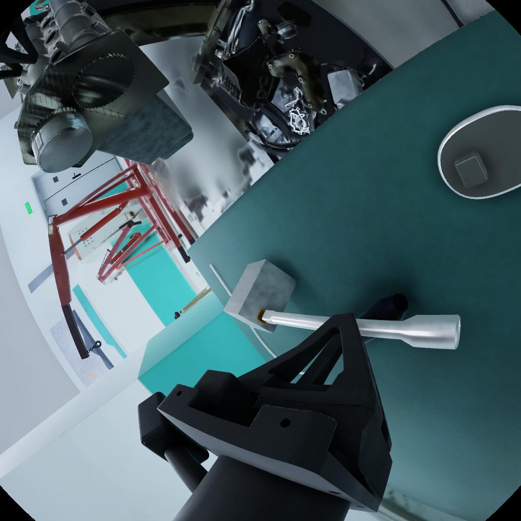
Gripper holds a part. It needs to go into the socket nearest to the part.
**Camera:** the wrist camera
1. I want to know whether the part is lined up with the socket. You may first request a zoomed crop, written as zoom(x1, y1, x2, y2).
zoom(220, 280, 320, 380)
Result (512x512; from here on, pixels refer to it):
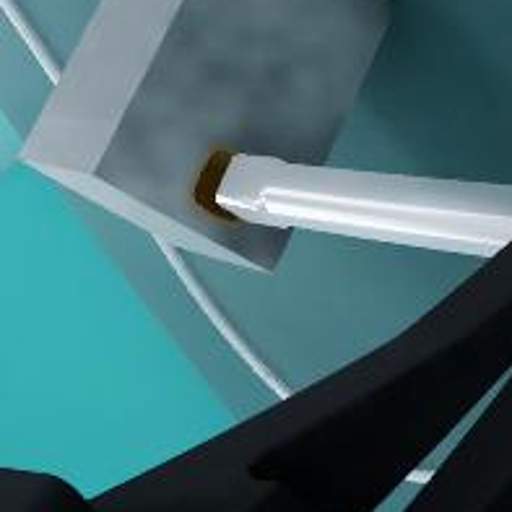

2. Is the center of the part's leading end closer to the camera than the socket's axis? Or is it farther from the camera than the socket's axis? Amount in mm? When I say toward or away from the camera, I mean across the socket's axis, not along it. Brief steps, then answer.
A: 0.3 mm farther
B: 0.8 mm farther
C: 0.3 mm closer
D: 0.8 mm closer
Leading end at [239, 187], socket at [226, 185]
Gap along the axis ≈ 3.2 mm
Pushed straight in, it lands at [231, 185]
Its miss has a component of 4.0 px farther from the camera
Scale that way ≈ 5.17 px/mm
Offset = 4.0 / 5.17 = 0.8 mm
Answer: B

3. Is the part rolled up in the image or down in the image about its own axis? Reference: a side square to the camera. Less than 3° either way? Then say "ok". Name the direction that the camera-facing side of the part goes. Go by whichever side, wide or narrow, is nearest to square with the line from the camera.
up

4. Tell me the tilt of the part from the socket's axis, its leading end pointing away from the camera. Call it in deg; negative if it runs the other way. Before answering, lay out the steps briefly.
Leading end at [239, 187]
50 mm back along its center line: [461, 216]
If it were straight, that would be at [412, 214]
The difference has a component of 52.4 px farther from the camera
At about 5.8 px/mm, that's 52.4 / 5.8 = 9.0 mm
Its back end leans asin(9.0 / 50) = 10° that way, so its leading end points closer to the camera
Answer: -10
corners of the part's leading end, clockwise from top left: [231, 150], [269, 174], [247, 223], [209, 200]
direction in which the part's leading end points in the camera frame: [-0.59, 0.10, 0.80]
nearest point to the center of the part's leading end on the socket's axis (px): [235, 187]
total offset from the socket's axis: 0.8 mm
